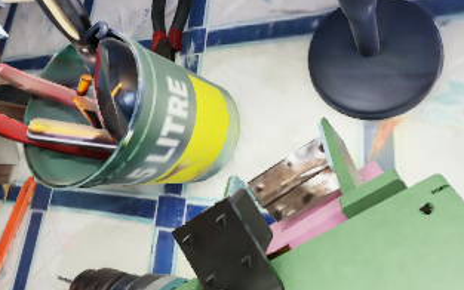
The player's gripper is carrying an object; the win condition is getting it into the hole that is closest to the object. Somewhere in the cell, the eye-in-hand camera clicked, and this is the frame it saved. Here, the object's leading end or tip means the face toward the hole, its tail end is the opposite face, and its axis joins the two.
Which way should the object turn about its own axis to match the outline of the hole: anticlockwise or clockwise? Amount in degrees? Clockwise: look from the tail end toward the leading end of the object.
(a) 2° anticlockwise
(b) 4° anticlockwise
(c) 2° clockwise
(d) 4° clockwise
b
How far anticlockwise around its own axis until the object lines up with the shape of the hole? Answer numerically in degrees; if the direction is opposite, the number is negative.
4
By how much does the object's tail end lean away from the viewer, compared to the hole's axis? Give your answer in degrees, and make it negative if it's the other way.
1
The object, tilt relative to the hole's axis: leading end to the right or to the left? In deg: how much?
Left, 1°
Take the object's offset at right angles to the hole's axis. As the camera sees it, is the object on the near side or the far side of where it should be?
the near side
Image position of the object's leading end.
[316, 200]
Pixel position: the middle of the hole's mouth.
[321, 205]
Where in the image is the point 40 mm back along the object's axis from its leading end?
[284, 157]
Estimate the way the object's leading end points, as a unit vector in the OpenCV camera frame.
[0.58, 0.81, 0.09]
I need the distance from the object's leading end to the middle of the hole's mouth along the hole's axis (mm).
9.5 mm
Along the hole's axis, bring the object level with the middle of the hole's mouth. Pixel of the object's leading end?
[324, 210]
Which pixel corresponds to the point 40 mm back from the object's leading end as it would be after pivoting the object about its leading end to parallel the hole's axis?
[283, 158]
